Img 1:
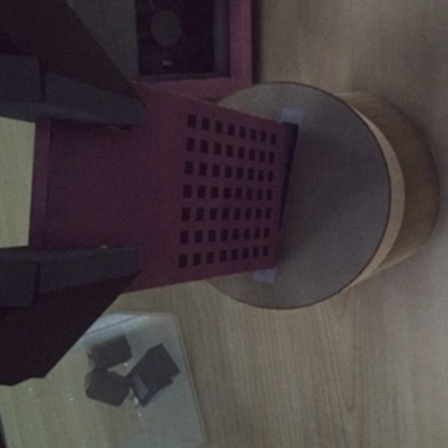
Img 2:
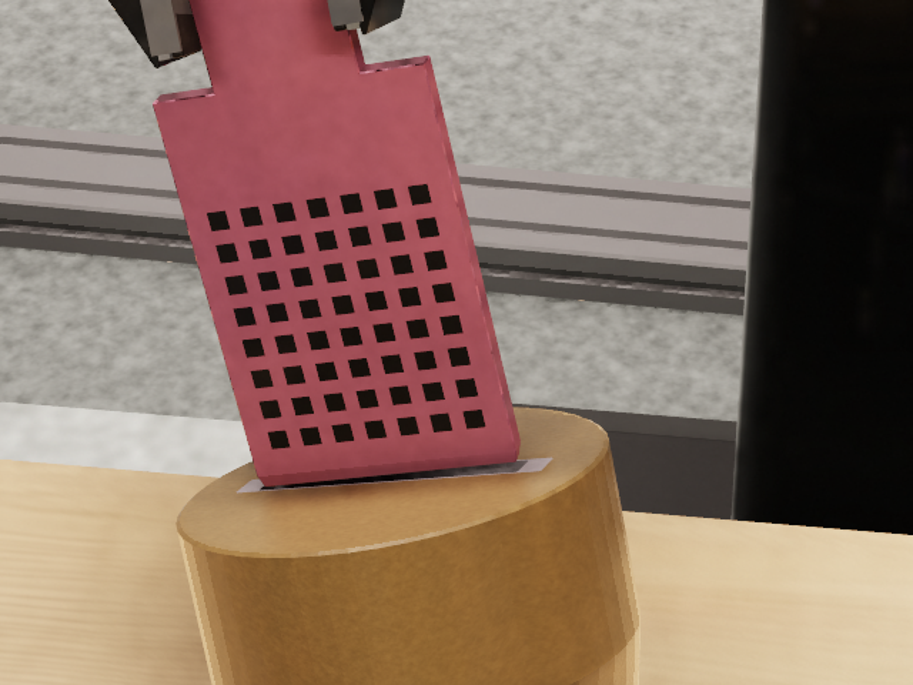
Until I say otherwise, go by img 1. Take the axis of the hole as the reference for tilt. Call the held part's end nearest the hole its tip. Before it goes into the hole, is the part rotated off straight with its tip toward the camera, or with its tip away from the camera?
It's rotated with its tip toward the camera.
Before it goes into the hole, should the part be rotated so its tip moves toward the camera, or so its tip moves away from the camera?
It should be rotated so its tip moves away from the camera.
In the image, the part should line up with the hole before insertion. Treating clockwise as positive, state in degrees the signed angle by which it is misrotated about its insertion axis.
-6°
